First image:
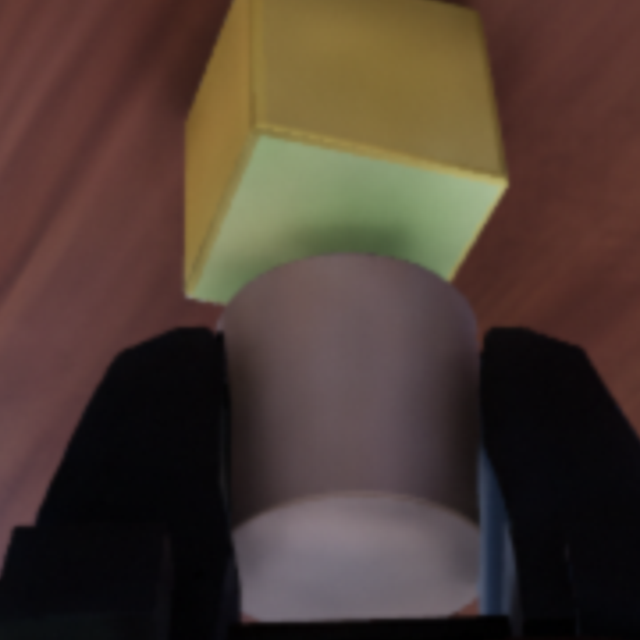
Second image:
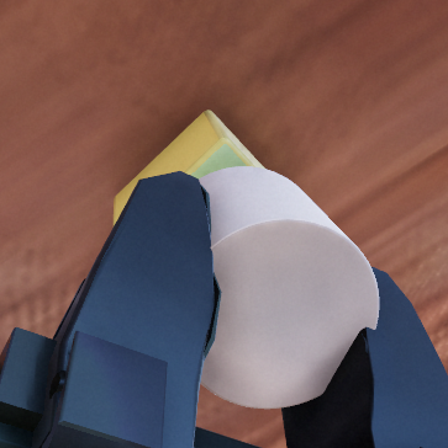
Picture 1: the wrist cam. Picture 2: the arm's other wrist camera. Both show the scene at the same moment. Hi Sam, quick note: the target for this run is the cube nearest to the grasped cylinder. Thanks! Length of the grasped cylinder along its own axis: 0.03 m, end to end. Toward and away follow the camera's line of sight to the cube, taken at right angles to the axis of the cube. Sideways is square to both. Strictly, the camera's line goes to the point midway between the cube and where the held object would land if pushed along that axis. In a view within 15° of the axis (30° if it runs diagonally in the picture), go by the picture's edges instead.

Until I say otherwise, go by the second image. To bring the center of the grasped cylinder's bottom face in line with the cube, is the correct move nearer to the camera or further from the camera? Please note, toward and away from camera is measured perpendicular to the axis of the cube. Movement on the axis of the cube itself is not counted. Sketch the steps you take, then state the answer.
The second image: leading end at x=239, y=247, cube at x=221, y=245
The first image: leading end at x=346, y=335, cube at x=342, y=242
Let g be the gap along the axis, d the offset away from the second image's camera, and s the offset to the right in the second image
s ≈ 2.9 mm
In the second image it looks 1.5 mm out along the axis: 0.35 g + 0.94 d - 0.03 s = 1.5
In the first image it looks 10.4 mm out along the axis: 0.74 g - 0.47 d + 0.48 s = 10.4
Solving: g = 10.7 mm, d = -2.3 mm
=> further
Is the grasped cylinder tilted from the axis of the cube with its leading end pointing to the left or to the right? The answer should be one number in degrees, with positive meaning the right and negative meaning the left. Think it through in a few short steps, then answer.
Leading end at x=239, y=247
30 mm back along its center line: x=279, y=318
If it were straight, that would be at x=270, y=319
The difference has a component of 8.3 px to the right
At about 7.26 px/mm, that's 8.3 / 7.26 = 1.1 mm
Its back end leans asin(1.1 / 30) = 2° that way, so its leading end points to the left
=> -2
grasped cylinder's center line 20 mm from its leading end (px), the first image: x=351, y=487
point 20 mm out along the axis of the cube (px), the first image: x=352, y=381
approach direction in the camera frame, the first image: [-0.09, -0.83, 0.55]
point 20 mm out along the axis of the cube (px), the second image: x=236, y=285
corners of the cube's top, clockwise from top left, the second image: x=108, y=244, x=225, y=133, x=330, y=246, x=218, y=345
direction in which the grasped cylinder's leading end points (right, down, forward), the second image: [-0.16, -0.37, 0.91]
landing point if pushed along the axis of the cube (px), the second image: x=231, y=228
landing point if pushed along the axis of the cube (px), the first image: x=341, y=263
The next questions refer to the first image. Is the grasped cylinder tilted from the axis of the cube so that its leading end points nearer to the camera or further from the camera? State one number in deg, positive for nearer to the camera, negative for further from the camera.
1
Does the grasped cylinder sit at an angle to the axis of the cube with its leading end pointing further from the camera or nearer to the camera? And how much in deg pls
nearer, 1°
